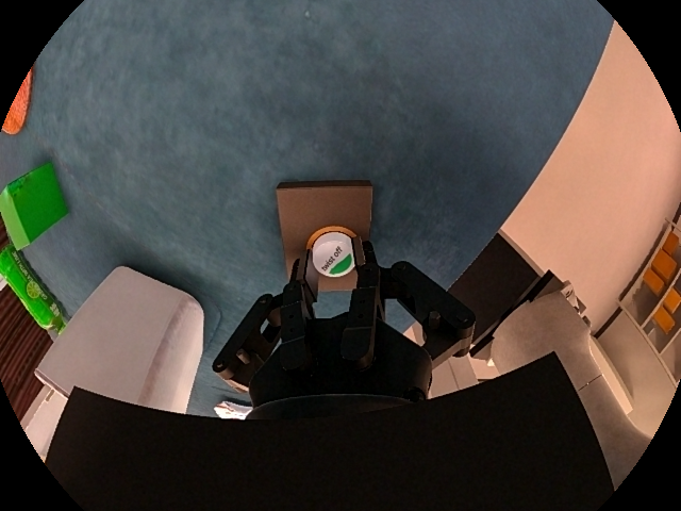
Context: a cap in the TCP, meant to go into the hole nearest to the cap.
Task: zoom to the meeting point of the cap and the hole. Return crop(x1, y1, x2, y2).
crop(270, 180, 380, 290)
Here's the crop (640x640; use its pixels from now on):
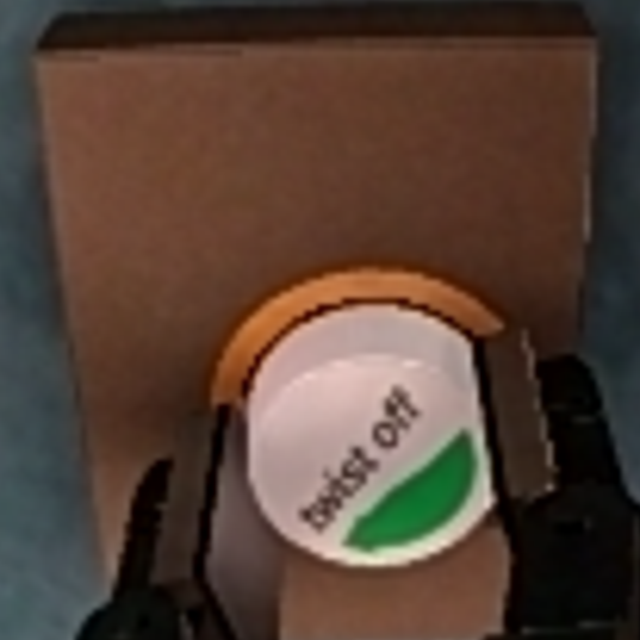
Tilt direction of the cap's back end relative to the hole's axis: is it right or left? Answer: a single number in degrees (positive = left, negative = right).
1
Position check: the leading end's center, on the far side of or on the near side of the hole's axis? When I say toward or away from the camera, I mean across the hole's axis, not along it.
Near side
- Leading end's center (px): (373, 414)
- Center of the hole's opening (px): (372, 414)
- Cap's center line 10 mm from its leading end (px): (374, 458)
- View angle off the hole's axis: 33°
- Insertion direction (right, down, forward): [-0.04, -0.56, 0.83]
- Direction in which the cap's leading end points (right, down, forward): [-0.03, -0.56, 0.83]
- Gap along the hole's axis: 0.32 cm
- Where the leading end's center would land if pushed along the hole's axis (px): (373, 401)
